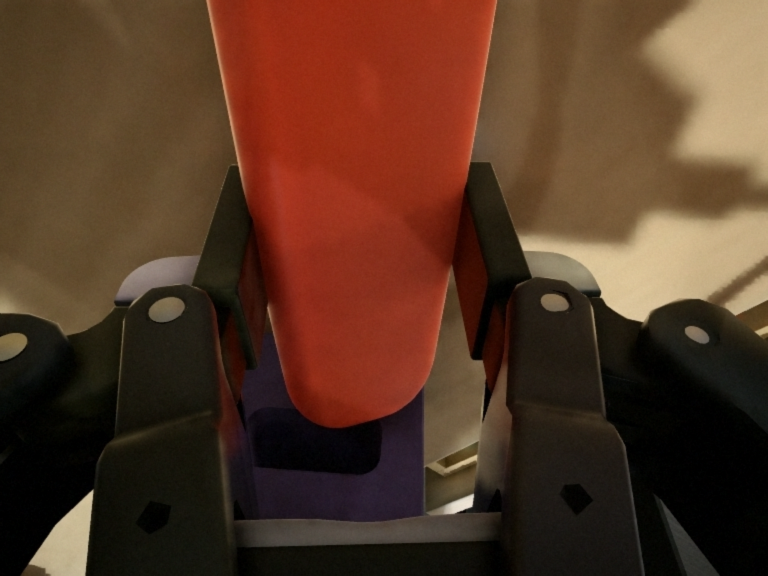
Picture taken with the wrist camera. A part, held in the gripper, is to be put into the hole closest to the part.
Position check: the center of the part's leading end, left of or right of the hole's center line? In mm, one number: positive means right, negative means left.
14
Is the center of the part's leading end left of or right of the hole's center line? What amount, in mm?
14 mm right
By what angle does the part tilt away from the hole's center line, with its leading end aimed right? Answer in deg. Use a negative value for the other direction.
0
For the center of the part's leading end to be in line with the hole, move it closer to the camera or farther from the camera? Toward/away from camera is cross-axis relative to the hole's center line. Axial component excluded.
Closer
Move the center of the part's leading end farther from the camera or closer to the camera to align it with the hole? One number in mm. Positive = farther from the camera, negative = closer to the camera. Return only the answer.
-4
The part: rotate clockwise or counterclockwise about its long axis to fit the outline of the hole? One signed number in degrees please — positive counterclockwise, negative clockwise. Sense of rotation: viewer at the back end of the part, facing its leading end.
-23
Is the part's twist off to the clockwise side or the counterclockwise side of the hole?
counterclockwise
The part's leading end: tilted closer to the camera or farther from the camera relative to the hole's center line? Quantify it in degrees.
0 degrees
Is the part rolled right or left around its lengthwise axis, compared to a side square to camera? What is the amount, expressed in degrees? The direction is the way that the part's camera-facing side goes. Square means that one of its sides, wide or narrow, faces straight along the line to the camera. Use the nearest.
17 degrees right
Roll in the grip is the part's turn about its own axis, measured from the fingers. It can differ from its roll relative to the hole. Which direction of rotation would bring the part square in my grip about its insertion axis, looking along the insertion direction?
Clockwise
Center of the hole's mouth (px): (311, 439)
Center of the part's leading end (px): (359, 400)
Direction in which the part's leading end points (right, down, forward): [-0.03, 0.74, 0.67]
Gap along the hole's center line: 12 mm
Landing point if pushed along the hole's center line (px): (359, 423)
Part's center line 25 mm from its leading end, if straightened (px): (358, 342)
